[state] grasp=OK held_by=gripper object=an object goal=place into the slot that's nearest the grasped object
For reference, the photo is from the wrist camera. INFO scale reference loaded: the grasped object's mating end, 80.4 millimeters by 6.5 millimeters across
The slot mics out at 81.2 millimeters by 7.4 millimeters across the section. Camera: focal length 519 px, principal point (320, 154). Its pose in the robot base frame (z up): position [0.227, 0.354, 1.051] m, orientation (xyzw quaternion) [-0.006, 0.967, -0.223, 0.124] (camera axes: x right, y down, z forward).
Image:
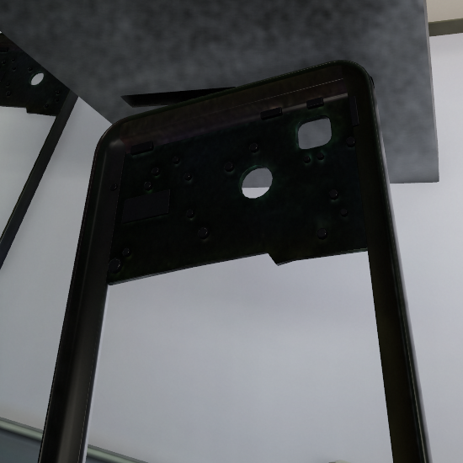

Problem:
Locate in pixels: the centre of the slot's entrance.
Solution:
(242, 93)
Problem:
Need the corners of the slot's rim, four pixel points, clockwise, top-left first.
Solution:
(119, 95), (371, 75), (375, 90), (132, 107)
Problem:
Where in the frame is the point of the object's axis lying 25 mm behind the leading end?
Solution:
(226, 174)
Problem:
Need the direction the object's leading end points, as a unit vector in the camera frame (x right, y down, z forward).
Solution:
[-0.07, -0.85, 0.52]
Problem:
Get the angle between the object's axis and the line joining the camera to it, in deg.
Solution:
52
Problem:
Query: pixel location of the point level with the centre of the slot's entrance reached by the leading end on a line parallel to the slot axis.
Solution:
(233, 68)
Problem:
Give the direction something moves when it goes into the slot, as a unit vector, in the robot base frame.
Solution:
[0.00, -1.00, 0.00]
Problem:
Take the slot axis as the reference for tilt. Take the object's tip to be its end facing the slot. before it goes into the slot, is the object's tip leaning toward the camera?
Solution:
no
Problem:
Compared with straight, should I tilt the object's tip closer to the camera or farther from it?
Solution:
Closer to the camera.
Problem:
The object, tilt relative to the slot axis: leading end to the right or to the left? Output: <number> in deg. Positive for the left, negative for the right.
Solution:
6
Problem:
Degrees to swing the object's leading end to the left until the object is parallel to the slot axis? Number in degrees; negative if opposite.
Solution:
-6
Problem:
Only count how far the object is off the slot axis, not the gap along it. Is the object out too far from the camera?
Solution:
No
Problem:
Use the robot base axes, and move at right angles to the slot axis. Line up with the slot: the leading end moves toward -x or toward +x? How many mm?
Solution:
2.3 mm +x
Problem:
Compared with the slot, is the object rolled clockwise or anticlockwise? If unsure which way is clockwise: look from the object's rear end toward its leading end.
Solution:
Anticlockwise
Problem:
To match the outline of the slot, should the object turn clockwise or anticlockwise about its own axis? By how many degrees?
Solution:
5 deg clockwise
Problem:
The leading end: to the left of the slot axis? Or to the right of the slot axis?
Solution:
Left
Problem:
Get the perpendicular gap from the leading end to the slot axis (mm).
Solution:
12.9
